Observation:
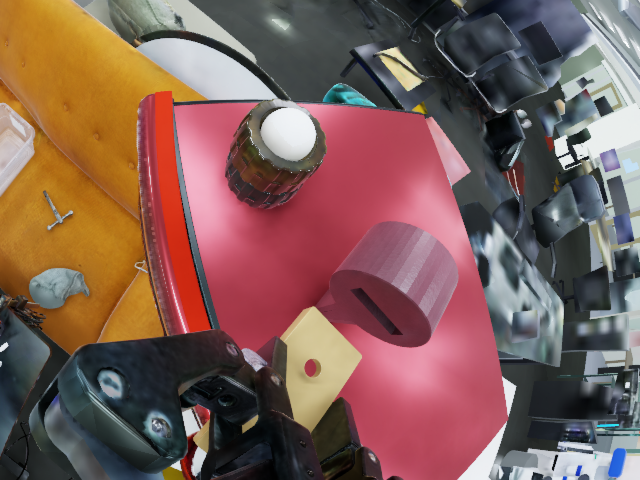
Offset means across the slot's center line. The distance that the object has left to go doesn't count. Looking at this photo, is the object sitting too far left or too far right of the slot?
It's sitting too far left.
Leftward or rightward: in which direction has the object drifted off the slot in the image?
Leftward
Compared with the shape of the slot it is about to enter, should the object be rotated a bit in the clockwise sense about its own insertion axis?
Yes
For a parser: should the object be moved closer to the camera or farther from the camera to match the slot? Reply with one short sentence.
It should be moved farther from the camera.
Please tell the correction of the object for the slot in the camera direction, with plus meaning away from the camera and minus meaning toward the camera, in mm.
+8.5 mm
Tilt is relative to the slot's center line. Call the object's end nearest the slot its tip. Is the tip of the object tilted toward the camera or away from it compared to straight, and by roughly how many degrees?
Away from the camera, 7°
